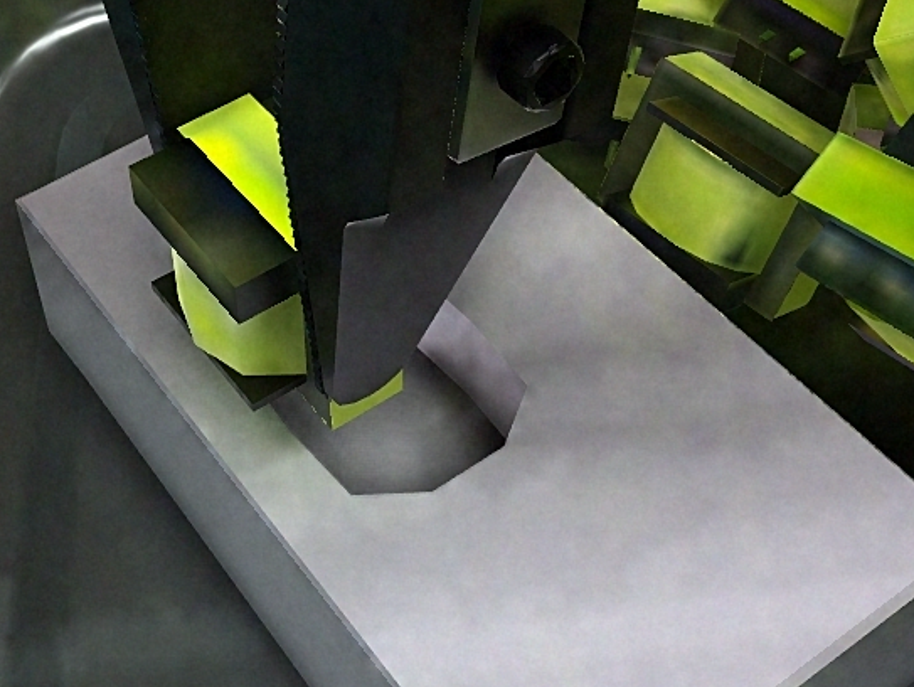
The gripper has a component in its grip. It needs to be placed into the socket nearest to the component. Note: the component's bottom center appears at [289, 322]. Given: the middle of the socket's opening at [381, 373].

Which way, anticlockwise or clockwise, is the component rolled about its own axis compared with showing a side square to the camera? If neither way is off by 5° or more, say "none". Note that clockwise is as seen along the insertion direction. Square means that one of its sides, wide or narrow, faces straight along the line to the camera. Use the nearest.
Anticlockwise
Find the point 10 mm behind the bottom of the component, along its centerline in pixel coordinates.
[284, 248]
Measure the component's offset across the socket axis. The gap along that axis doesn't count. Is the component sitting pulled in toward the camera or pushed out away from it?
Pushed out away from the camera, 3.4 mm.
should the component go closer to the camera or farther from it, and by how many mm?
closer to the camera, 3.4 mm
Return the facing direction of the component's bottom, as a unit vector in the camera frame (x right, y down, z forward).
[0.05, 0.72, 0.69]
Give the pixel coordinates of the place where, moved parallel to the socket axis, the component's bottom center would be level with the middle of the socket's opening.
[292, 348]
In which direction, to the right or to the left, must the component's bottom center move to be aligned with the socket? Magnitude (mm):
8.1 mm right
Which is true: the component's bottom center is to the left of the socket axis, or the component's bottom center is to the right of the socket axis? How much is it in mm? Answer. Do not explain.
8.1 mm left
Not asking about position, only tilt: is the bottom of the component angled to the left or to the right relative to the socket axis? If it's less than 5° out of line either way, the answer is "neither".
neither
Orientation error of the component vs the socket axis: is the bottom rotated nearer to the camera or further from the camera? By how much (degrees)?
1° nearer
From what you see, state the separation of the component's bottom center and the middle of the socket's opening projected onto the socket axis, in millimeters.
3.9
